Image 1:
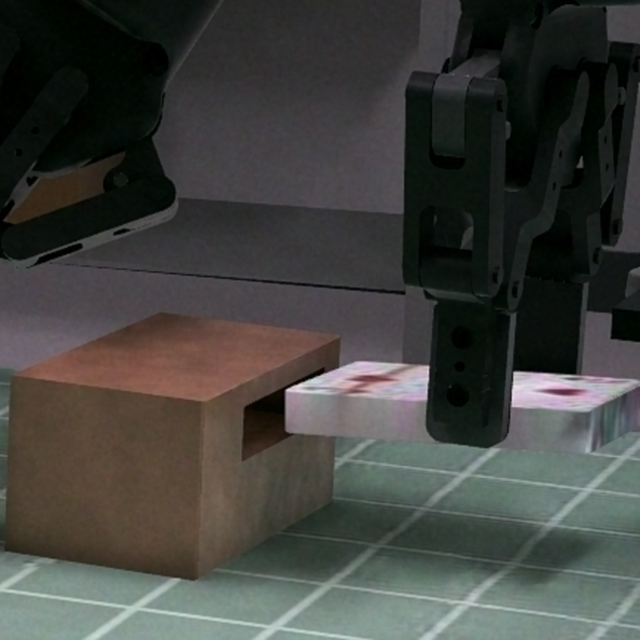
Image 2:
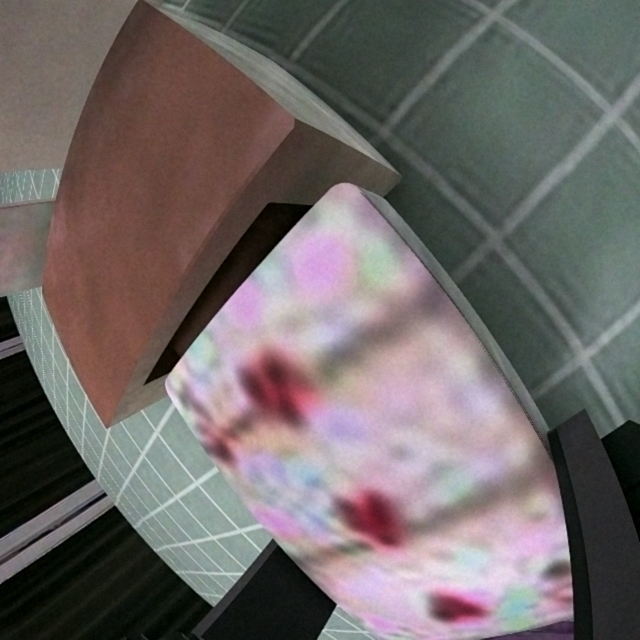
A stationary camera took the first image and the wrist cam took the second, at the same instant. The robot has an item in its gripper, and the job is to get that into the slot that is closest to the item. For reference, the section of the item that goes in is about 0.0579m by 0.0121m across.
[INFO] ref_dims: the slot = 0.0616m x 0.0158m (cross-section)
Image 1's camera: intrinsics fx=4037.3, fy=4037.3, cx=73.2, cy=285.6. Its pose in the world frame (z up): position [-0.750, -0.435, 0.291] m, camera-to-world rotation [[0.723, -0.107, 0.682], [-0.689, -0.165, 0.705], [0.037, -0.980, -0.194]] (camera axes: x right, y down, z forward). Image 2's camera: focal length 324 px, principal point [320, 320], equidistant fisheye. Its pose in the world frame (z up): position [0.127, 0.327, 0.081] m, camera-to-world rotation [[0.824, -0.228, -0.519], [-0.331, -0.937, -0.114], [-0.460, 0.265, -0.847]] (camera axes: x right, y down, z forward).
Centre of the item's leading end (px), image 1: [319, 395]
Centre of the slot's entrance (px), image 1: [284, 413]
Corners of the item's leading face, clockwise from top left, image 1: [282, 390], [353, 360], [353, 401], [282, 432]
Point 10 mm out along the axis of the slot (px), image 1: [316, 417]
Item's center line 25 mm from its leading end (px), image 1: [401, 401]
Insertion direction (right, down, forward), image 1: [-0.91, -0.11, 0.41]
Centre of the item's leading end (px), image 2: [243, 301]
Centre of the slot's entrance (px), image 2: [209, 312]
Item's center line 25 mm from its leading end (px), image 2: [325, 419]
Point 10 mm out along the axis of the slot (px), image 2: [236, 349]
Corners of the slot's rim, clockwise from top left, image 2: [268, 202], [320, 205], [185, 365], [142, 386]
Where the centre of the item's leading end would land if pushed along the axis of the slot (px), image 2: [225, 277]
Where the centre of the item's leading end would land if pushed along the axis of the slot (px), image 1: [300, 393]
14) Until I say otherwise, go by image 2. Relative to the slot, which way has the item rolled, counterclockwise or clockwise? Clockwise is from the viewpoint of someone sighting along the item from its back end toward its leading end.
Clockwise
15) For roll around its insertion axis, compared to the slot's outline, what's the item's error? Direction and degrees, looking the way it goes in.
Clockwise 2°
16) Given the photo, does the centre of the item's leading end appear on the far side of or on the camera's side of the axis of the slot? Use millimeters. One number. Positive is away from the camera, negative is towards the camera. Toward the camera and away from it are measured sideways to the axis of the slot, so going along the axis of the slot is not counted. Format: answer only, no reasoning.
-11
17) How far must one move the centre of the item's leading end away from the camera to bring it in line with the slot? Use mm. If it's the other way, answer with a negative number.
11
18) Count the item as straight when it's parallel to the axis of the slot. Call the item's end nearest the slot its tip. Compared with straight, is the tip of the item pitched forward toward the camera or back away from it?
The tip is pitched back away from the camera.
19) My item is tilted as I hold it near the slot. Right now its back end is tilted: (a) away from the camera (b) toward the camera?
b
